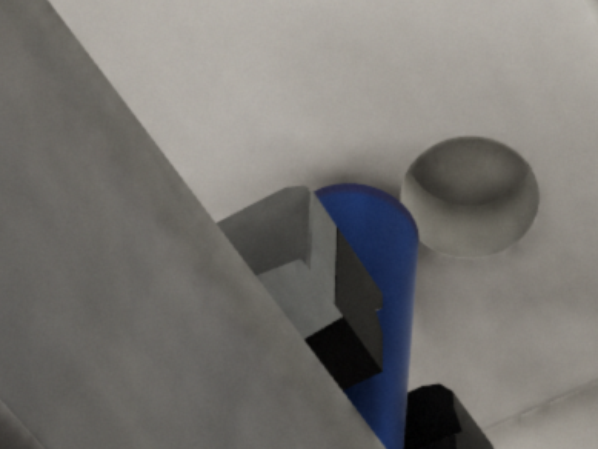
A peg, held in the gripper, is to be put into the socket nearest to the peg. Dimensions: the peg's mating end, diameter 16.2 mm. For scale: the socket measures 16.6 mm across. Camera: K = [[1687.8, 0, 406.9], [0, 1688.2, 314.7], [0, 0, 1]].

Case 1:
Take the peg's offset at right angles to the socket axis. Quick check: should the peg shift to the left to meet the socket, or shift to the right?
It should shift to the right.

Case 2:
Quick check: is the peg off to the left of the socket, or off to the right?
It's off to the left.

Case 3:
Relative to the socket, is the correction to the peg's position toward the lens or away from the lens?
Toward the lens

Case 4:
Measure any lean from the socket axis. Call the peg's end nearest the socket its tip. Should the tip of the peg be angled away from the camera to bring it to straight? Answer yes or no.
yes

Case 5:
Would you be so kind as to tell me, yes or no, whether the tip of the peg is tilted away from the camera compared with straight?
No
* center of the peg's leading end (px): (353, 235)
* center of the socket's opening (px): (469, 199)
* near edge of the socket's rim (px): (474, 137)
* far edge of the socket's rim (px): (465, 259)
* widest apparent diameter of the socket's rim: 137 px
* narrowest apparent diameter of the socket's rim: 120 px
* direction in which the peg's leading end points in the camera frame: [0.05, -0.64, 0.77]
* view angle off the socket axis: 28.4°
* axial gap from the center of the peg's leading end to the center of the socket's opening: 4.0 mm
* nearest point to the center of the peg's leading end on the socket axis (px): (469, 215)
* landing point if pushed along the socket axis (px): (354, 219)
